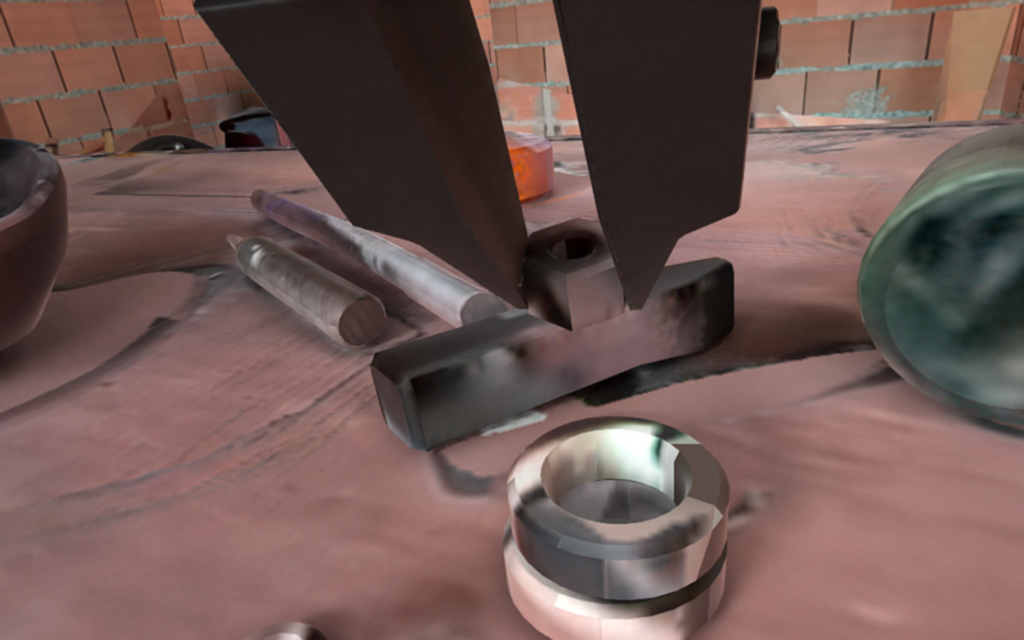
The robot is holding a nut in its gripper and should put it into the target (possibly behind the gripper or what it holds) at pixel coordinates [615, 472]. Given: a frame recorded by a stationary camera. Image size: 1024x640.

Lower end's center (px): (579, 300)
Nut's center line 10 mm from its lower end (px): (572, 244)
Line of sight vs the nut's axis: 52°
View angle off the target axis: 52°
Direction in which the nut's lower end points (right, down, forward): [0.16, 0.76, 0.62]
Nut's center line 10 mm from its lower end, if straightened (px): (575, 235)
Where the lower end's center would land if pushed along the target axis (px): (589, 483)
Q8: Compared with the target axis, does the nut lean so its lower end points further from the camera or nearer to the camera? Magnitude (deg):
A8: Further, 15°
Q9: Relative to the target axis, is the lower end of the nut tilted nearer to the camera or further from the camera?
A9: Further
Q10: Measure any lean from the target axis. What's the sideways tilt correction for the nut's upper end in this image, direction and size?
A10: Right, 2°
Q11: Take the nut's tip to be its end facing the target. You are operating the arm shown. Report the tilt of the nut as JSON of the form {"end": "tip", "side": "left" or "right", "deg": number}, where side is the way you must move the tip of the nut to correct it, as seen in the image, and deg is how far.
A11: {"end": "tip", "side": "left", "deg": 2}
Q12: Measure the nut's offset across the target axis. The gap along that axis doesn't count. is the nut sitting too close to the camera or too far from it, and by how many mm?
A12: too close to the camera, 3 mm
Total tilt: 15°
